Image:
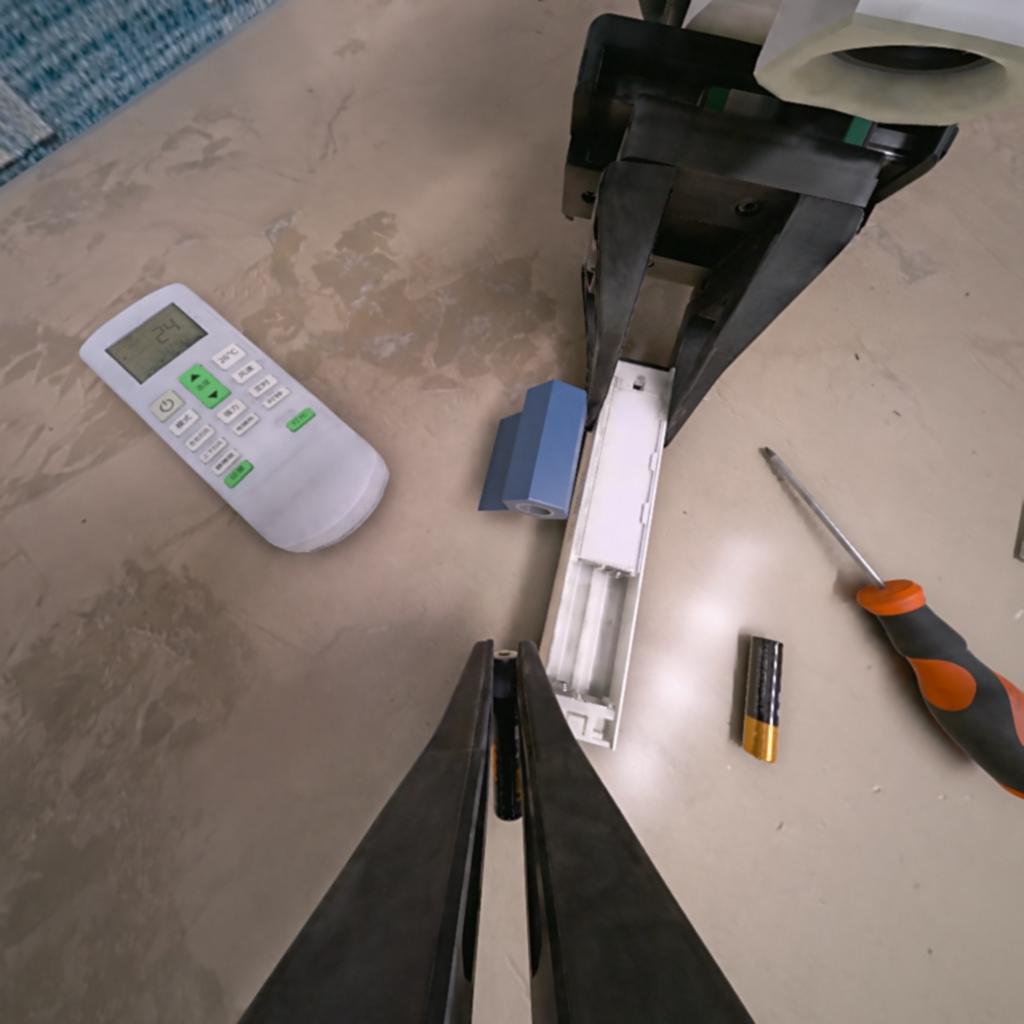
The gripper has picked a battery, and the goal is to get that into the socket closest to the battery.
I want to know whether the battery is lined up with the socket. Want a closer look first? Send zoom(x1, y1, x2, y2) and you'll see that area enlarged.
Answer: zoom(310, 450, 740, 880)
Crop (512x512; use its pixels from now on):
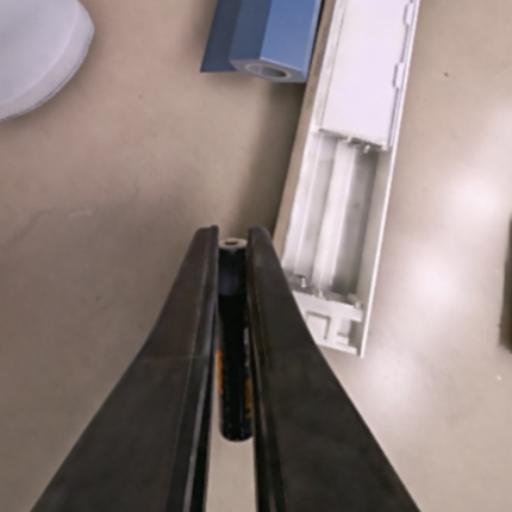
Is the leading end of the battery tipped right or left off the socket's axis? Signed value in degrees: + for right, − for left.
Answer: -15
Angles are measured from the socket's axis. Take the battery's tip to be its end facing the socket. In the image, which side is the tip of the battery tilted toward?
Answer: Left
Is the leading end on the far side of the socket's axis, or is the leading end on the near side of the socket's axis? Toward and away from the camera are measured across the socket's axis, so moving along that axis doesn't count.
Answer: Near side
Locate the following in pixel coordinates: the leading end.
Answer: (231, 239)
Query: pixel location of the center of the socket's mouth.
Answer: (267, 71)
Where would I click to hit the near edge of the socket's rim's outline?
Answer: (268, 66)
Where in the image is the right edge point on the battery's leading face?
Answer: (250, 238)
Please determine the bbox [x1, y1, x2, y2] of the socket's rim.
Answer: [248, 65, 287, 77]
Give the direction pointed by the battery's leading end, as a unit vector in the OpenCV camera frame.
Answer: [-0.04, -0.98, 0.20]
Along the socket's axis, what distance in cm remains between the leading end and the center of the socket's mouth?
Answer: 5.0 cm
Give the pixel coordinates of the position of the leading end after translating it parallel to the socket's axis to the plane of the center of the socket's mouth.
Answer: (267, 67)
